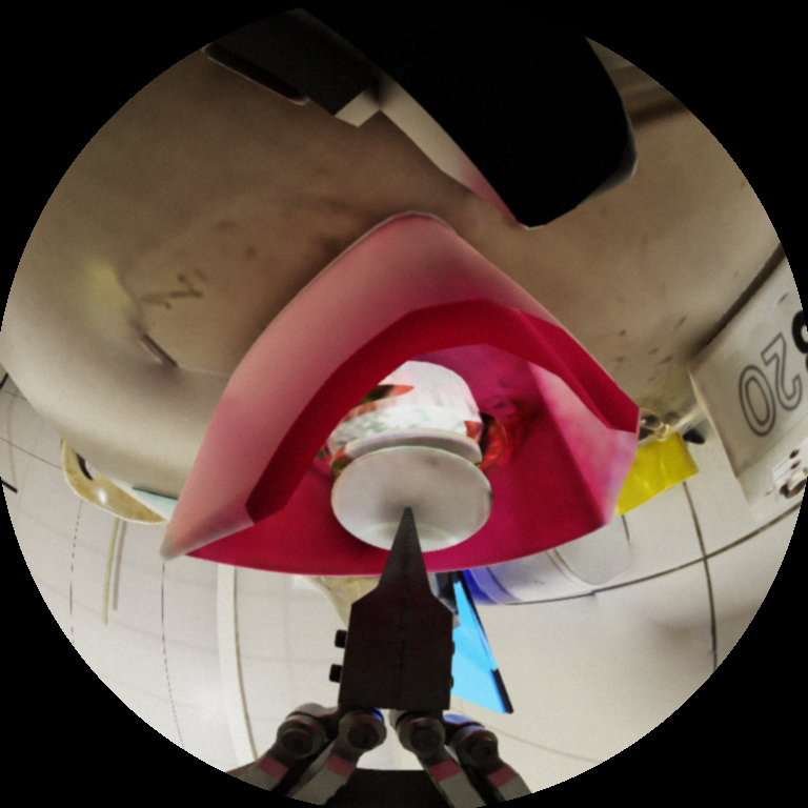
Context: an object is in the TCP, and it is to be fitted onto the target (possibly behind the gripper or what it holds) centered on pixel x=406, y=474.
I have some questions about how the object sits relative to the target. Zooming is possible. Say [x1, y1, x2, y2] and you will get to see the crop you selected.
[280, 340, 570, 630]
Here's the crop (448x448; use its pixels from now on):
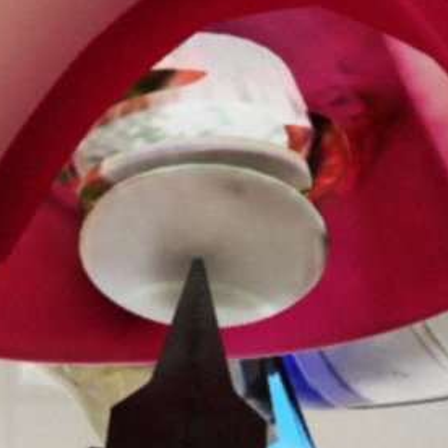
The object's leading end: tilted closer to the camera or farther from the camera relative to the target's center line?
Farther
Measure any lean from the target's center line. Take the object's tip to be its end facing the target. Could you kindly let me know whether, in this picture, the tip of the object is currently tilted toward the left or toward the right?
The tip is tilted toward the right.
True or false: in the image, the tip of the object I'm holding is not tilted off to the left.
True
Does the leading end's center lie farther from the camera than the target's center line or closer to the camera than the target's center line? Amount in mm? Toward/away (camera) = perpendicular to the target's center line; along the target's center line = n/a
0.7 mm closer
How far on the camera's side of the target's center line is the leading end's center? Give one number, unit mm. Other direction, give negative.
0.7
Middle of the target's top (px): (196, 207)
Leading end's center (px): (203, 258)
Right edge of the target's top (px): (311, 193)
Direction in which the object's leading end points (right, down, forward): [0.04, -0.50, 0.87]
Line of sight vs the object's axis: 51°
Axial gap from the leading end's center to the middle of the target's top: 12.2 mm
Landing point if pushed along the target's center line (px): (198, 206)
